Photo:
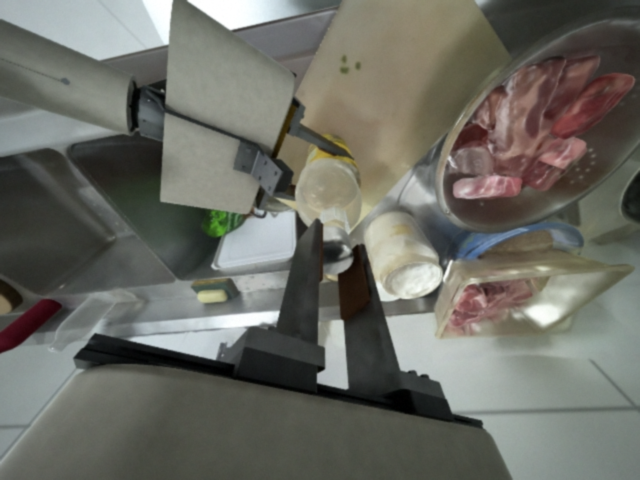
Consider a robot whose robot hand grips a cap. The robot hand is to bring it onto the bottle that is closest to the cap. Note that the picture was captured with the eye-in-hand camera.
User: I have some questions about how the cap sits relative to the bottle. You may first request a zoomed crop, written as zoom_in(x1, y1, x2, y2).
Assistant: zoom_in(280, 200, 380, 300)
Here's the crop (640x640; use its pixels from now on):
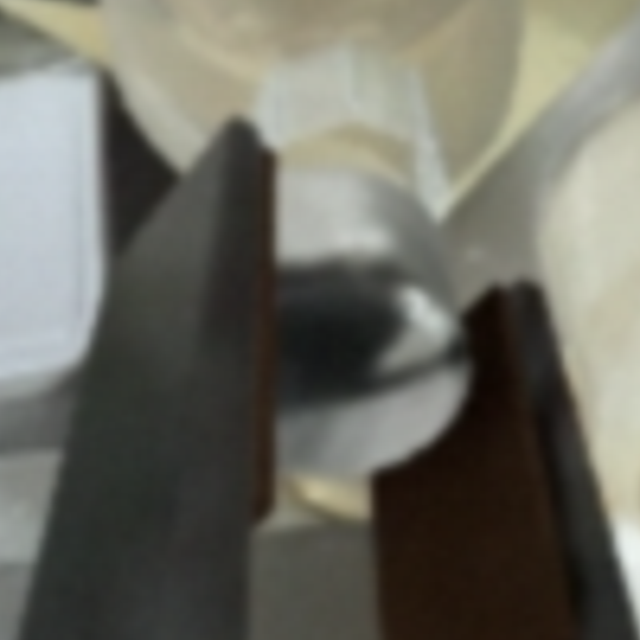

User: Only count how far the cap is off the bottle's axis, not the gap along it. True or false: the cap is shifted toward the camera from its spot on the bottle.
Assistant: False
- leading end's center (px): (318, 271)
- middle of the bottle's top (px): (347, 200)
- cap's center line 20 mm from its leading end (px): (327, 393)
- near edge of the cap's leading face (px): (309, 164)
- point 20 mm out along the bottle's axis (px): (357, 312)
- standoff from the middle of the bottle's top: 6.4 mm
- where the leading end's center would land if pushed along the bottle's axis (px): (316, 237)
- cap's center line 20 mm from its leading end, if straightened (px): (324, 394)
